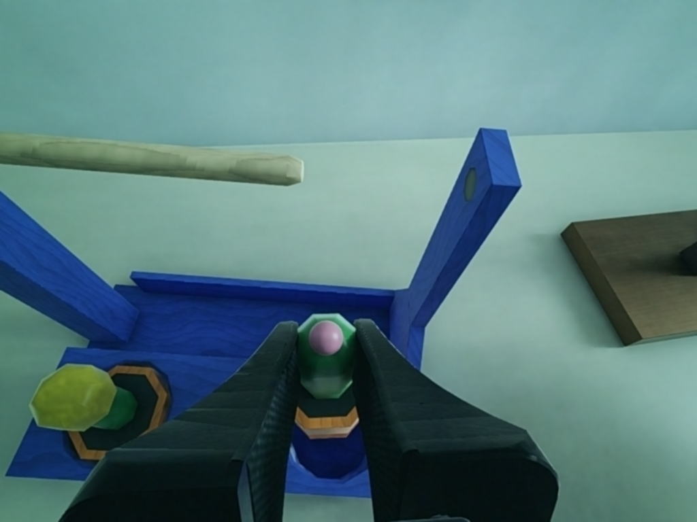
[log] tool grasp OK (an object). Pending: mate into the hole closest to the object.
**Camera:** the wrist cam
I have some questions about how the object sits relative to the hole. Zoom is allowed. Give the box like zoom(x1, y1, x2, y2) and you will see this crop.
zoom(150, 232, 440, 522)
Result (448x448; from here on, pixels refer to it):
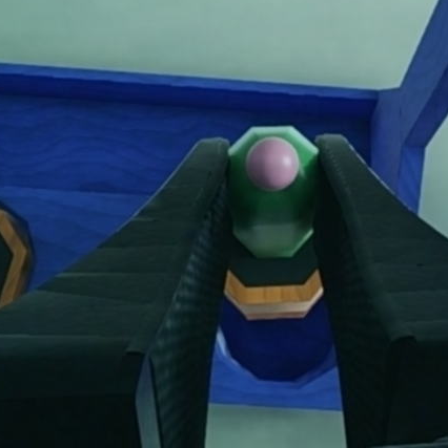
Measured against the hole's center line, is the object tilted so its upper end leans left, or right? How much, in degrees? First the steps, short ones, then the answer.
Lower end at [274, 248]
50 mm back along its center line: [273, 206]
If it were straight, that would be at [275, 206]
The difference has a component of 2.0 px left
At about 4.21 px/mm, that's 2.0 / 4.21 = 0.5 mm
Its upper end leans asin(0.5 / 50) = 1° that way, so its lower end points right
Answer: 1° left
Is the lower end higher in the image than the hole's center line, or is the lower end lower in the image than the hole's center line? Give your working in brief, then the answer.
Lower end at [274, 248], hole at [282, 297]
Gap along the axis ≈ 1.2 mm
Pushed straight in, it lands at [274, 248]
Its miss has a component of 48.4 px up in the image
Scale that way ≈ 3.43 px/mm
Offset = 48.4 / 3.43 = 14.1 mm
Answer: higher
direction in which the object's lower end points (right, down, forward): [-0.05, 0.52, 0.85]
